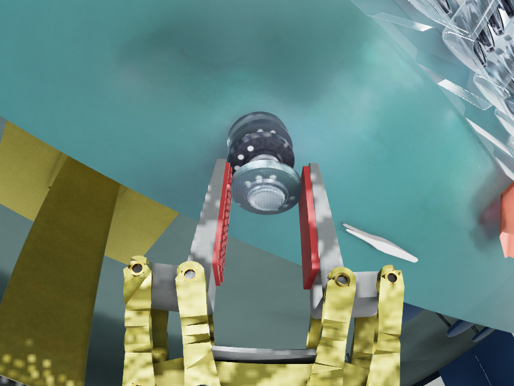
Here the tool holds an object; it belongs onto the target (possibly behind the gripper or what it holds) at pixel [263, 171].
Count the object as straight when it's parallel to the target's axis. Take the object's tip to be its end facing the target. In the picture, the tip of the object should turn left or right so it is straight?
left

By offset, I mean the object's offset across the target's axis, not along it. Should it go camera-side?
Yes.

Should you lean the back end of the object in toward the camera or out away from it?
toward

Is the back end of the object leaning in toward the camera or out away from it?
away
